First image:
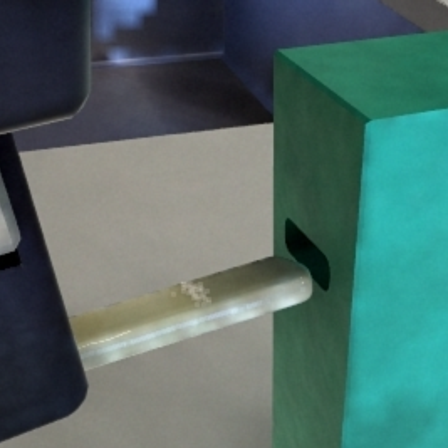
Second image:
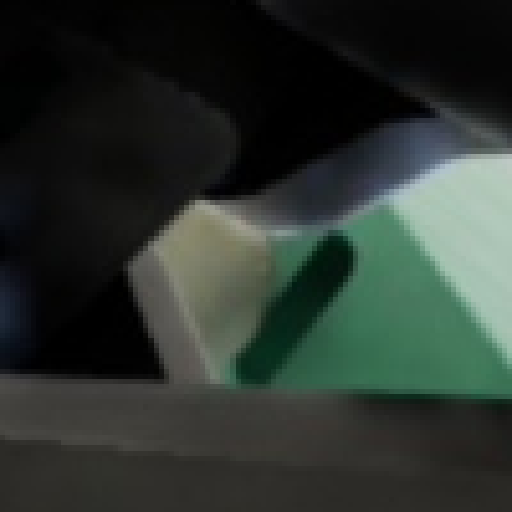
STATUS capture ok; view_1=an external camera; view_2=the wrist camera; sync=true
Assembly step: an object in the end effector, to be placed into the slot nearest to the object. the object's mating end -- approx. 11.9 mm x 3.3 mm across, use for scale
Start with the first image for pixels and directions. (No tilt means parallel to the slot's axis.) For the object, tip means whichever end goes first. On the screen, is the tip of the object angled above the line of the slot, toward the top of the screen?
Yes
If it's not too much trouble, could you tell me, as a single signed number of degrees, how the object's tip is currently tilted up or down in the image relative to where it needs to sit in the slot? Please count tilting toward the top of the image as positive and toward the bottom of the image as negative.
+4°
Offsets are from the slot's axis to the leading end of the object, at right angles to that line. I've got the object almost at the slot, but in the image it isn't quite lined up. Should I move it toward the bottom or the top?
top
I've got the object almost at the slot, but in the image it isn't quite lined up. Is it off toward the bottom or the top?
bottom
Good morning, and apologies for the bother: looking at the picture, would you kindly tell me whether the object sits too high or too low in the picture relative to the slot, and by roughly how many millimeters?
Too low, by 2.3 mm
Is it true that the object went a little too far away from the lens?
No
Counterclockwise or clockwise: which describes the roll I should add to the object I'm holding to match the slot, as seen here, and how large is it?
Clockwise, 12°.
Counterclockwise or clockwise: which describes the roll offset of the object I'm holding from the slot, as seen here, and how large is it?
Counterclockwise, 12°.
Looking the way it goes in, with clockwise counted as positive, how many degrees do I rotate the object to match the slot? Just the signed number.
+12
